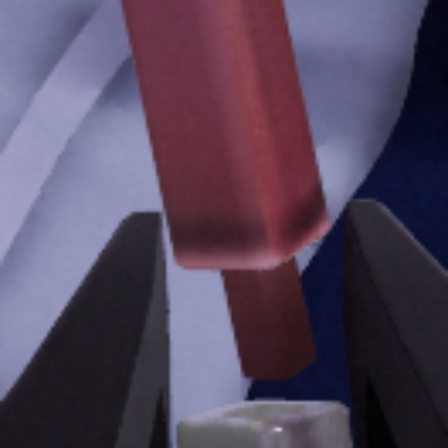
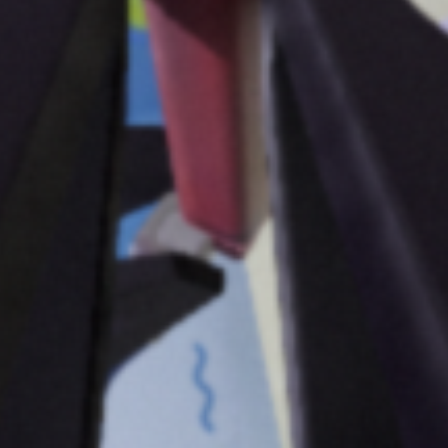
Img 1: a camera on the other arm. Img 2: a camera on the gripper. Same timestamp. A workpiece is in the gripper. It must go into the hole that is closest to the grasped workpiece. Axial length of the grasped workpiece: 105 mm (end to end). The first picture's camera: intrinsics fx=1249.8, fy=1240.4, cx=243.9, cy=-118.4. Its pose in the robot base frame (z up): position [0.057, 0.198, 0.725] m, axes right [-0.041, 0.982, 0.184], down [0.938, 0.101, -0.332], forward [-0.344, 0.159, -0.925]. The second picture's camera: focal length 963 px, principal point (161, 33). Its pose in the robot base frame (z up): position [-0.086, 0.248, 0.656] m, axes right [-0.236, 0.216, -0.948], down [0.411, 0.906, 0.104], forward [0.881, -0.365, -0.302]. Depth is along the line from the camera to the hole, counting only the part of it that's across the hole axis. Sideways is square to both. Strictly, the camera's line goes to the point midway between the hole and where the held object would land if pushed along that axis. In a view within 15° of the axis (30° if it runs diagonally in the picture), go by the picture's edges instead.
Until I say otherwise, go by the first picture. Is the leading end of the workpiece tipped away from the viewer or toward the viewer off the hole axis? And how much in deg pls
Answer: Away, 14°
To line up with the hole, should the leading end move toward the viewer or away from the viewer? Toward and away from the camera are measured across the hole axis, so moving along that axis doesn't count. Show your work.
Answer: The first picture: leading end at (279, 365), hole at (262, 411)
The second picture: leading end at (233, 239), hole at (181, 234)
Let g be the gap along the axis, d the offset away from the first picture's camera, and s the offset to the right in the first picture
s ≈ 1.8 mm
In the first picture it looks 3.8 mm out along the axis: 0.99 g + 0.14 d = 3.8
In the second picture it looks 7.8 mm across the axis (right is positive): 0.89 d + 0.46 s = 7.8
Solving: g = 2.7 mm, d = 7.8 mm
Final answer: Toward
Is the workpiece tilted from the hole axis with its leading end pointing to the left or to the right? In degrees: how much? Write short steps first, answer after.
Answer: Leading end at (279, 365)
30 mm back along its center line: (214, 51)
If it were straight, that would be at (253, 46)
The difference has a component of 38.9 px to the left
At about 10.35 px/mm, that's 38.9 / 10.35 = 3.8 mm
Its tail end leans asin(3.8 / 30) = 7° that way, so its leading end points to the right
Final answer: Right, 7°
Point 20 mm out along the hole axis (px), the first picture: (244, 176)
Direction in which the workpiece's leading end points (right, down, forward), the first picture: [0.20, 0.98, -0.02]
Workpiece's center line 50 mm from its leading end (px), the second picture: (215, 47)
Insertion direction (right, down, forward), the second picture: [-0.14, 0.52, 0.84]
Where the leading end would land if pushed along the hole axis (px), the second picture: (230, 245)
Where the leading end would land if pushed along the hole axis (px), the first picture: (281, 396)
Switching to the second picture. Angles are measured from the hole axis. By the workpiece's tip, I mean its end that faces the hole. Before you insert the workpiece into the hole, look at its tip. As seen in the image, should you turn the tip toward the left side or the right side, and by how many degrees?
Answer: The left side, 16 degrees
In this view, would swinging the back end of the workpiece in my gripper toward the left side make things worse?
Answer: Yes
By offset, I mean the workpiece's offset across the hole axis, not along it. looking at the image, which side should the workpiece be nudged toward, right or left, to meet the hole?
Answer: left
